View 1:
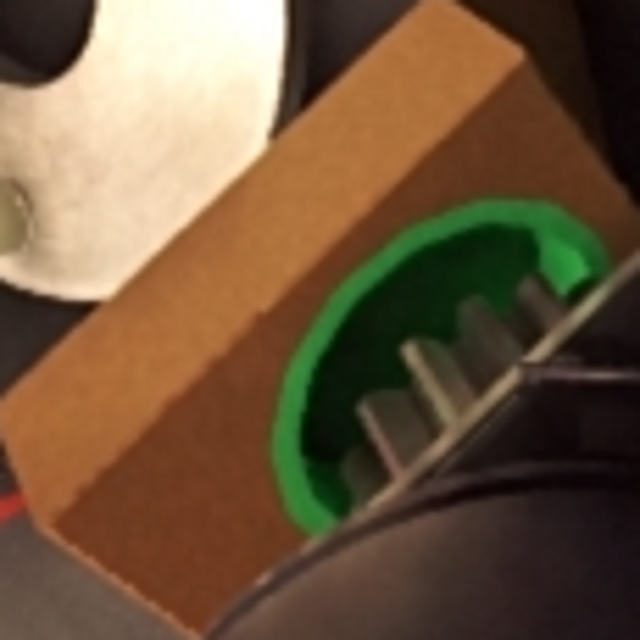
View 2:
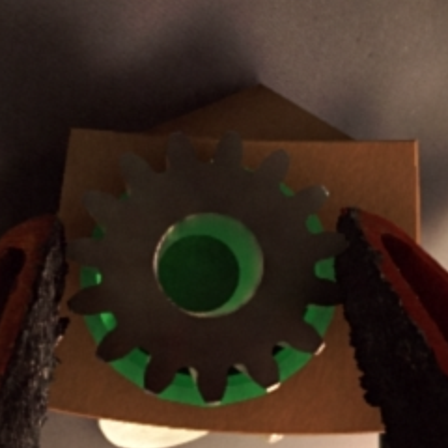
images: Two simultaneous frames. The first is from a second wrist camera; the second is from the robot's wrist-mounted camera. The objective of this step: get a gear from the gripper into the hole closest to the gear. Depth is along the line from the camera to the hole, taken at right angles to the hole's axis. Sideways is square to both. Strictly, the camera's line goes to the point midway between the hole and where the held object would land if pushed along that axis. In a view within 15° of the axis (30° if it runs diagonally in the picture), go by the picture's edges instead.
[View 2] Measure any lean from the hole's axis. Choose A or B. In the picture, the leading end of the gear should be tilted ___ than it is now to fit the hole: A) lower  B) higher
B
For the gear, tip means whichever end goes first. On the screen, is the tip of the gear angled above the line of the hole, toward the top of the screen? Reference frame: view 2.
No
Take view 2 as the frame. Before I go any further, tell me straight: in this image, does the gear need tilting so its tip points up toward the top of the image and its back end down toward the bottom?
Yes
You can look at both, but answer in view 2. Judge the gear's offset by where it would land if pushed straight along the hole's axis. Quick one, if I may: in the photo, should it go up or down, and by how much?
Down, 2 mm
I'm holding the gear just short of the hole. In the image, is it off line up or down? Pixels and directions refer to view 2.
up
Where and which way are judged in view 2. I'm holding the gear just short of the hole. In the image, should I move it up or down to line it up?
down
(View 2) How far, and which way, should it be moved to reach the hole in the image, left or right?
1 mm right
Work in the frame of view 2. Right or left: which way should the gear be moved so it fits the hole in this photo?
right
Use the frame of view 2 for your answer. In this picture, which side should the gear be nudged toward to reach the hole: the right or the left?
It should be nudged toward the right.
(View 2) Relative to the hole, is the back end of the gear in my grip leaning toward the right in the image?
Yes
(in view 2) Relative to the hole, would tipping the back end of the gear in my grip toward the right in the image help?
No
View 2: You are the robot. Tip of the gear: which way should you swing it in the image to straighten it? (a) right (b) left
a
